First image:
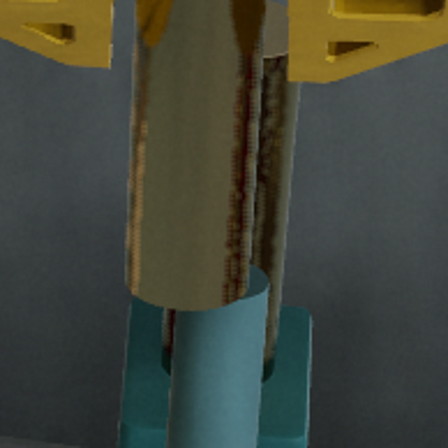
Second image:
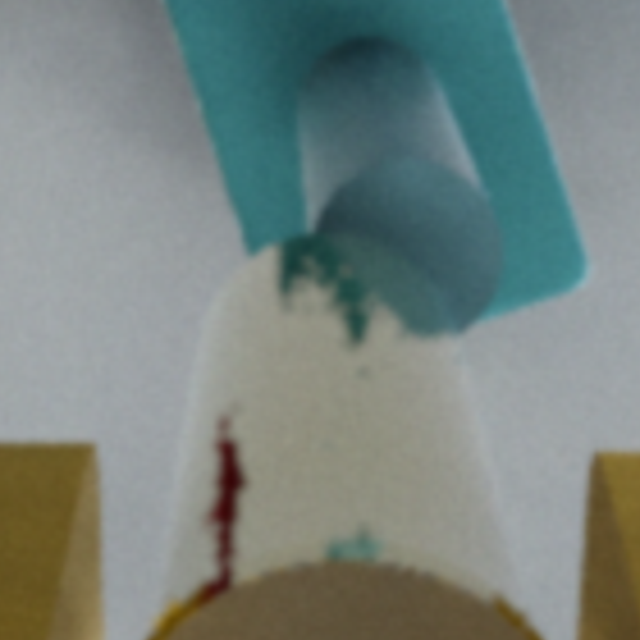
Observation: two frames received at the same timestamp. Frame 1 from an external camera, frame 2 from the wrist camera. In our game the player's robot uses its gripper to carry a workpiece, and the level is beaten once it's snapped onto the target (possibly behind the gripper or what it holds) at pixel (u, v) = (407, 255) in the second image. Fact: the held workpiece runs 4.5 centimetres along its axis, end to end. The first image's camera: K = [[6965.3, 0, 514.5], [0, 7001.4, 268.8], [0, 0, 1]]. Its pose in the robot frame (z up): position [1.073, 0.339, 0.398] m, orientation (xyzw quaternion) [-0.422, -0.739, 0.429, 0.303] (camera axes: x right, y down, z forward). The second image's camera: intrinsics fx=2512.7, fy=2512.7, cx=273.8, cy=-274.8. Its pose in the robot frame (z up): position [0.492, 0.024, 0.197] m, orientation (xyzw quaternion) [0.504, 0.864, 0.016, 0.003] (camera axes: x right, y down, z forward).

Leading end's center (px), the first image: (186, 281)
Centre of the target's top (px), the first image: (223, 278)
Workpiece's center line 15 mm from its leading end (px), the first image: (193, 148)
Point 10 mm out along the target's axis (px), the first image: (230, 190)
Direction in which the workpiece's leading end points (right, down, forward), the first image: [-0.07, 0.89, 0.46]
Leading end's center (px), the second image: (329, 362)
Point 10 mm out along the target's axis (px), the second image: (422, 310)
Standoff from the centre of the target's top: 2 mm
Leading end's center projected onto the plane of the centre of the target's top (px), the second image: (328, 352)
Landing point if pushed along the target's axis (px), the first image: (185, 297)

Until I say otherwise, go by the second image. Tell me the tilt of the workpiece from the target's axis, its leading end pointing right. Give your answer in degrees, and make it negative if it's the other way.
1

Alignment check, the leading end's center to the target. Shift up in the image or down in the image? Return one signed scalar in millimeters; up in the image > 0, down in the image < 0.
5

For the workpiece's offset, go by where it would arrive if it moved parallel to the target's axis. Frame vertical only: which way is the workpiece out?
Toward the bottom
